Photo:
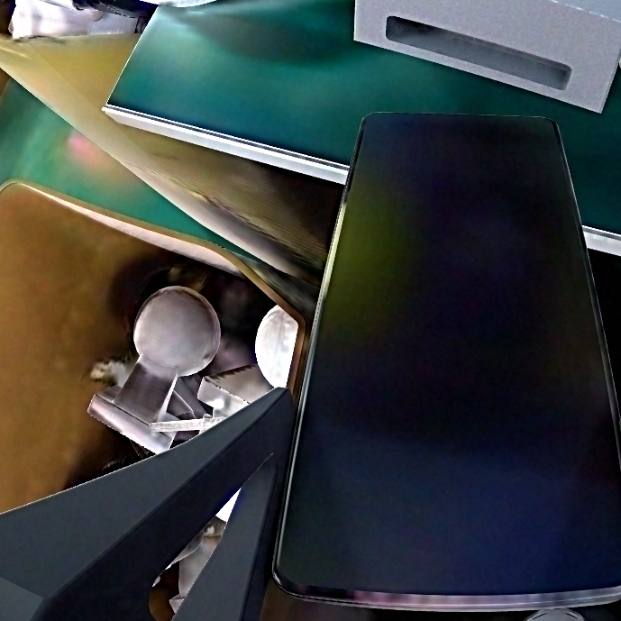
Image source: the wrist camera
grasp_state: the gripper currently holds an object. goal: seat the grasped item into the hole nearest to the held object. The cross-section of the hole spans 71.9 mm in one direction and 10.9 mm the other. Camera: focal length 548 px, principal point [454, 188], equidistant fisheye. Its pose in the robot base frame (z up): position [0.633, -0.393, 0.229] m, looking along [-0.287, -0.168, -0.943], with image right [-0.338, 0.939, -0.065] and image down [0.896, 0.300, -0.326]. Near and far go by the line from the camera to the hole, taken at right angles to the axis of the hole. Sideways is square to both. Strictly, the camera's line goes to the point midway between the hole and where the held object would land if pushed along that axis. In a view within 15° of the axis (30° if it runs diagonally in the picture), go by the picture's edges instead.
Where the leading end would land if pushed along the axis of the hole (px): [473, 100]
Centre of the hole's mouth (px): [475, 51]
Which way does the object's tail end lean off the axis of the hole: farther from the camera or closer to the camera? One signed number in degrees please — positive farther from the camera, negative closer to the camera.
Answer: -9.2
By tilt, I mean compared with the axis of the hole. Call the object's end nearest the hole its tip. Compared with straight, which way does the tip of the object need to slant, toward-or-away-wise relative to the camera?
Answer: Toward the camera
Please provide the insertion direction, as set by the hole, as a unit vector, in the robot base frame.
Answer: [-0.87, 0.00, -0.49]
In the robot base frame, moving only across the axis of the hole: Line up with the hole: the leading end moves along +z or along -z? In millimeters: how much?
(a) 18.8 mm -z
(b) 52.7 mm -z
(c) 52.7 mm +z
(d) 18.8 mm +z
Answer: d
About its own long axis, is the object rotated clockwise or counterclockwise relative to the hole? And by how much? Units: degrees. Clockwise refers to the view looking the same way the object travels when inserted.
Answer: Counterclockwise, 6.4°
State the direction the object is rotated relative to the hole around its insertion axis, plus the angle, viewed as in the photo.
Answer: counterclockwise, 6.4°
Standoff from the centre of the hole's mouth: 16.1 mm
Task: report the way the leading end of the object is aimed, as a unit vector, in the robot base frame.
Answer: [-0.80, -0.31, -0.51]
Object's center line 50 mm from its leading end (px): [459, 217]
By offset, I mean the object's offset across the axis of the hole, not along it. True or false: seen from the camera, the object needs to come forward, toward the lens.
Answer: True
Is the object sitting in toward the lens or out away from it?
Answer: out
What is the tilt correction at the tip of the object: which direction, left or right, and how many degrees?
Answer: Right, 16.1°
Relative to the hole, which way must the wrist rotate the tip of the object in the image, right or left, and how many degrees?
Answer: Right, 16.1 degrees
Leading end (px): [459, 122]
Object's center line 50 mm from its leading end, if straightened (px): [406, 212]
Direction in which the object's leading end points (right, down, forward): [0.01, -0.65, 0.76]
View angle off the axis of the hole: 31.2°
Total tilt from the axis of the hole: 18.5°
